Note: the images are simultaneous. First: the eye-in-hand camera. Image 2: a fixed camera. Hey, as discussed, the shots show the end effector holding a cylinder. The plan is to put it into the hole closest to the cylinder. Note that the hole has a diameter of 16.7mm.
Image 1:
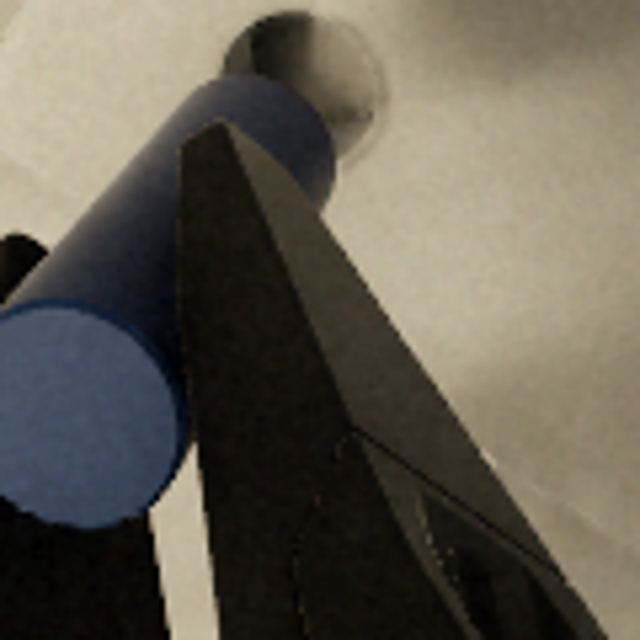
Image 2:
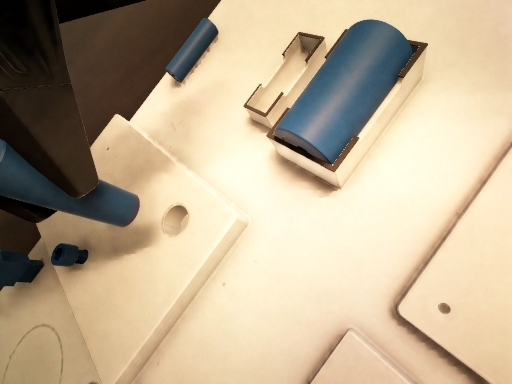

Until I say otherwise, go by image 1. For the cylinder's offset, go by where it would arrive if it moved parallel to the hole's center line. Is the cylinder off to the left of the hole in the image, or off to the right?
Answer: It's off to the right.
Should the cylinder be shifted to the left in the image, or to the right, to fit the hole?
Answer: It should be shifted to the left.
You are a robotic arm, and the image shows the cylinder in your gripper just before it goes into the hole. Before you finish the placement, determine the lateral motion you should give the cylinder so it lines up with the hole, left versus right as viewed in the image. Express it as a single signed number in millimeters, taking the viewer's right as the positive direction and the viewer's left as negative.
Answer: -1.9 mm
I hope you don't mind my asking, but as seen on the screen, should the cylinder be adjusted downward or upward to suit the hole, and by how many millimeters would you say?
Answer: Downward, 2.7 mm
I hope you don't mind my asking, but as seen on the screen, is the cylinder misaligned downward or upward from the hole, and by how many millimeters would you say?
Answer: Upward, 2.7 mm
